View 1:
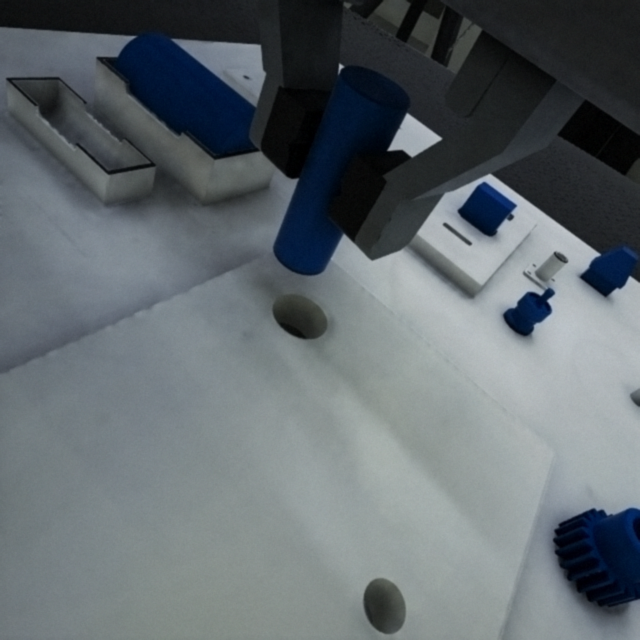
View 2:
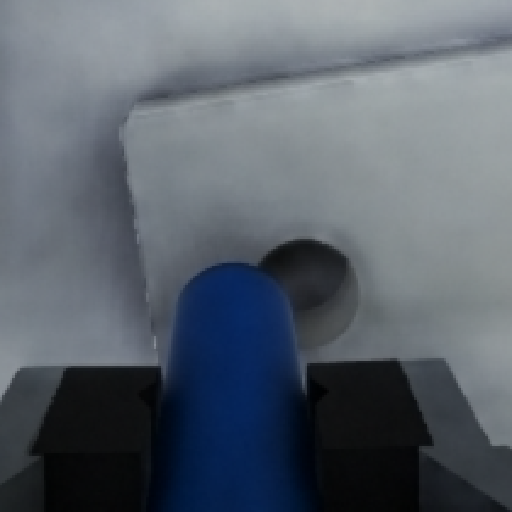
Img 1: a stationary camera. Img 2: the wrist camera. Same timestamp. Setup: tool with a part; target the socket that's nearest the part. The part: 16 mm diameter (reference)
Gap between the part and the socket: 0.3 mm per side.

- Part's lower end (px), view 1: (300, 255)
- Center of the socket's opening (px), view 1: (300, 315)
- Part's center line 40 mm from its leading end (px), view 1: (359, 124)
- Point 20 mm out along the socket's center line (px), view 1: (328, 265)
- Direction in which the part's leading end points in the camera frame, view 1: [-0.35, 0.61, 0.71]
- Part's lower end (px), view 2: (233, 318)
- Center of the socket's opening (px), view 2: (304, 294)
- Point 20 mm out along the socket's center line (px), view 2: (317, 361)
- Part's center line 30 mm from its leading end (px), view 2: (233, 479)
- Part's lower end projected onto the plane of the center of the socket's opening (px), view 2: (233, 279)
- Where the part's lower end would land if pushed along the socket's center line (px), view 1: (284, 287)
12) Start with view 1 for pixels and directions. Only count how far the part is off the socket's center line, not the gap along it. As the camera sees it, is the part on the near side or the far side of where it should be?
the far side
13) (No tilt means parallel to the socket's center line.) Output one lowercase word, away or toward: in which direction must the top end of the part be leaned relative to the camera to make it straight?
away
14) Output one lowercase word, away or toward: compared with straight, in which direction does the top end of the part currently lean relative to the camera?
toward
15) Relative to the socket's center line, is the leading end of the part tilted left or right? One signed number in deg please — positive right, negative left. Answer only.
1
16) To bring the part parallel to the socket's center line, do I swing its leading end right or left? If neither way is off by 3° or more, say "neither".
neither
